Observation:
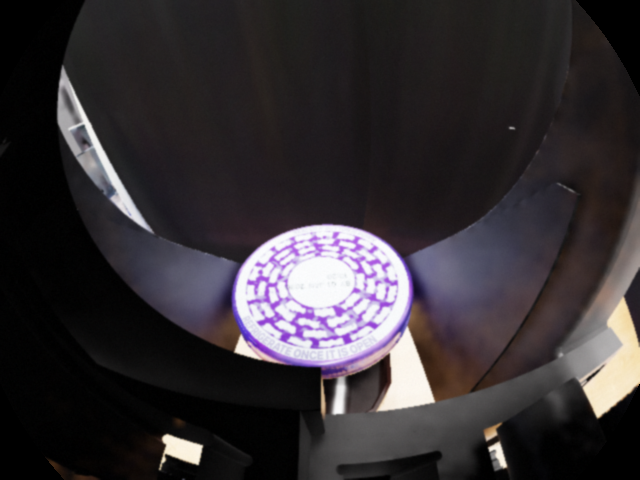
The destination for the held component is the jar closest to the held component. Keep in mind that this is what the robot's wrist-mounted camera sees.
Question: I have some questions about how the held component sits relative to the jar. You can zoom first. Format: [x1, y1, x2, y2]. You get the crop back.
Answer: [200, 150, 510, 460]
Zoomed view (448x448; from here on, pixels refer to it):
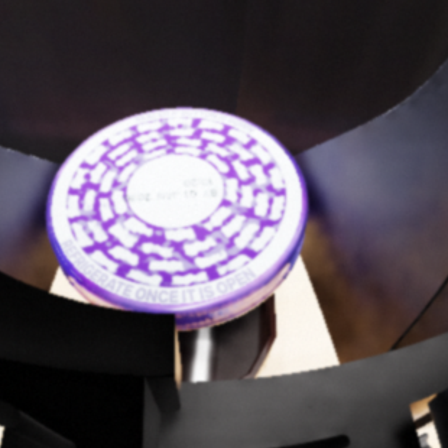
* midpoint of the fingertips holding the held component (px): (175, 180)
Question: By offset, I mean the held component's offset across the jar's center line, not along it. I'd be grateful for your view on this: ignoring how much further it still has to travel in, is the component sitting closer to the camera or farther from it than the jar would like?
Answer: farther
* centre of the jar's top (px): (188, 317)
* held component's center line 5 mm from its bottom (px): (175, 196)
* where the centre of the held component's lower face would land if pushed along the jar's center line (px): (181, 257)
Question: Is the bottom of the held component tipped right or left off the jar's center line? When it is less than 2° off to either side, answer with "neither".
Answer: neither
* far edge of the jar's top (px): (180, 236)
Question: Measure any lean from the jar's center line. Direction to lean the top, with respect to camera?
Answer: Toward the camera.
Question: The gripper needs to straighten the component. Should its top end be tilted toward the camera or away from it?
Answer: toward
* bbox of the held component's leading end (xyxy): [53, 127, 304, 330]
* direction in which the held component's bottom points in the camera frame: [0.07, 0.77, 0.63]
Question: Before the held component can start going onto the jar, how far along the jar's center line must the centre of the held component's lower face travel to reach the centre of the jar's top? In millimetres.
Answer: Hard to tell when looking along the axis: probably 27 to 39 mm. A side view would settle it.
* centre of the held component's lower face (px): (176, 208)
